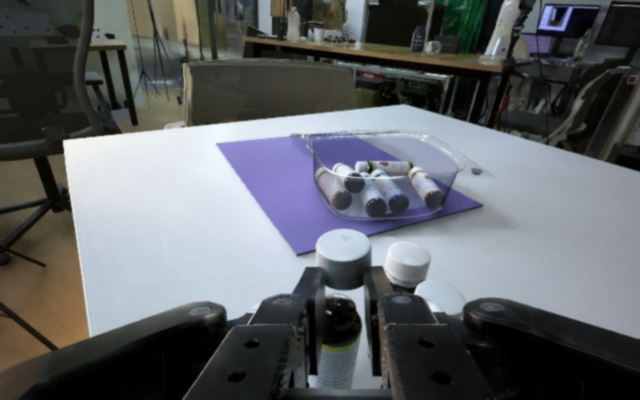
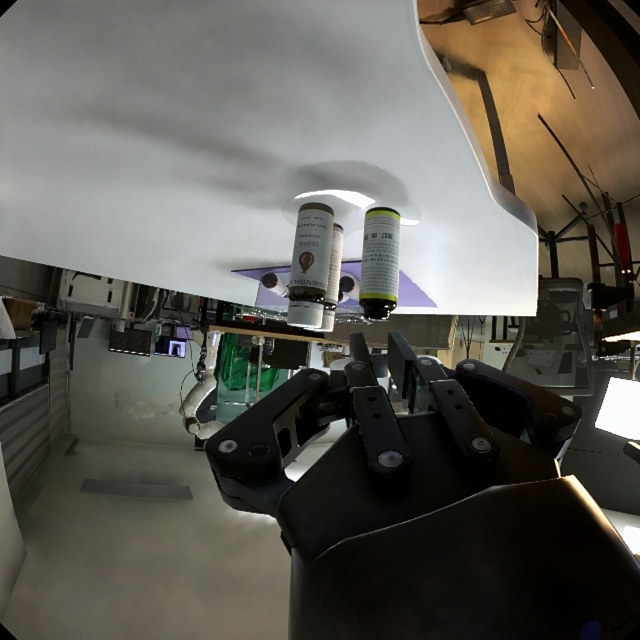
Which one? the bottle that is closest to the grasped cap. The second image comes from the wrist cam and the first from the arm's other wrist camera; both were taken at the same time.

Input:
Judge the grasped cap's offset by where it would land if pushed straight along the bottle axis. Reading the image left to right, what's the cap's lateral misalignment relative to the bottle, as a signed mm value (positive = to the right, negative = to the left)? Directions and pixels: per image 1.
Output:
+0.8 mm

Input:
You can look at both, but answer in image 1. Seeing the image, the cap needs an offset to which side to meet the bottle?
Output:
The left

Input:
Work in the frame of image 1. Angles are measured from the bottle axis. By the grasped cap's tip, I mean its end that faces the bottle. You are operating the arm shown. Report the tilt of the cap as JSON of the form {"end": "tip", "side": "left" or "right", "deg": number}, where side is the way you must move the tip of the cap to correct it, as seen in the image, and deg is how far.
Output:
{"end": "tip", "side": "left", "deg": 7}

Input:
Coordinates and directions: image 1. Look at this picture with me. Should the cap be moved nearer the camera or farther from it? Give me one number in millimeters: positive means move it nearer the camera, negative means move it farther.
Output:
-1.7 mm
